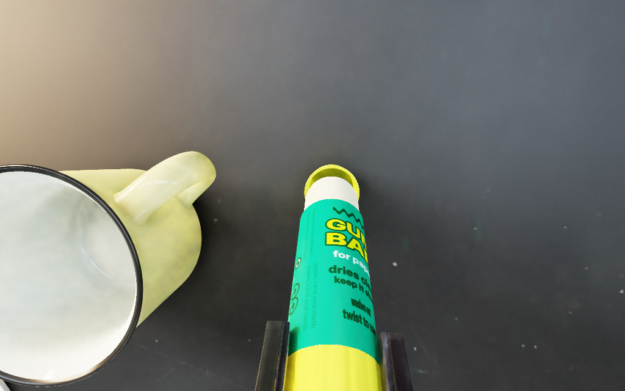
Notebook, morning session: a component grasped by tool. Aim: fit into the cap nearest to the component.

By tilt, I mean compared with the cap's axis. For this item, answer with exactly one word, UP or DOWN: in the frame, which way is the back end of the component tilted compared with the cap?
DOWN

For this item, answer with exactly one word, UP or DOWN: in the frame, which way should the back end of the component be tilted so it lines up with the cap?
UP
